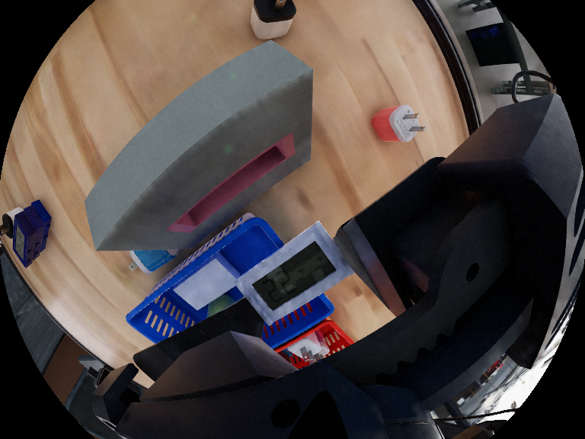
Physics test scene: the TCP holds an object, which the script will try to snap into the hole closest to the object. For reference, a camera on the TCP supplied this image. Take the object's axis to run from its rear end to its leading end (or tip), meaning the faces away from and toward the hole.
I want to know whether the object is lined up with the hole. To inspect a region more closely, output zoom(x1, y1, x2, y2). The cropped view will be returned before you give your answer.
zoom(160, 110, 400, 350)
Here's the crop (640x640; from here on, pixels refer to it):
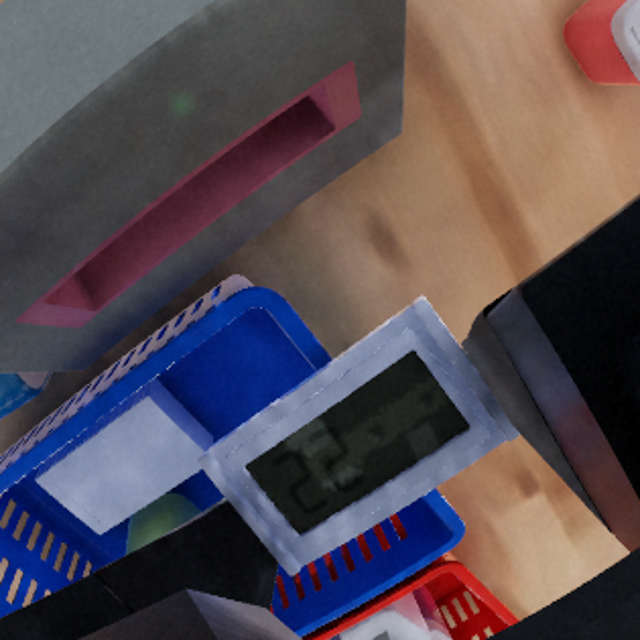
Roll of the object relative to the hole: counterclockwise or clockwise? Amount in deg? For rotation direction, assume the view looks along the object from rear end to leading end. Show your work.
Across its leading end, its midline runs from [207, 449] to [423, 295]
Matched to the hole, that would run from [202, 454] to [422, 295]
So it's rolled about 7° counterclockwise
=> counterclockwise, 7°
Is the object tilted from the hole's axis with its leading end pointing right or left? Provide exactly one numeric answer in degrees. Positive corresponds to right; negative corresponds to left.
-1
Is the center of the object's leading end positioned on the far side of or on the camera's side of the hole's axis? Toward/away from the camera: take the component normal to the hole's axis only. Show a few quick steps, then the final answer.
Leading end at [308, 378], hole at [192, 208]
Gap along the axis ≈ 37.2 mm
Pushed straight in, it lands at [212, 237]
Its miss has a component of 35.5 px away from the camera
Scale that way ≈ 1.85 px/mm
Offset = 35.5 / 1.85 = 19.2 mm
=> far side
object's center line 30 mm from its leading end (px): [393, 489]
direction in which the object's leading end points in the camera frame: [-0.59, -0.81, 0.03]
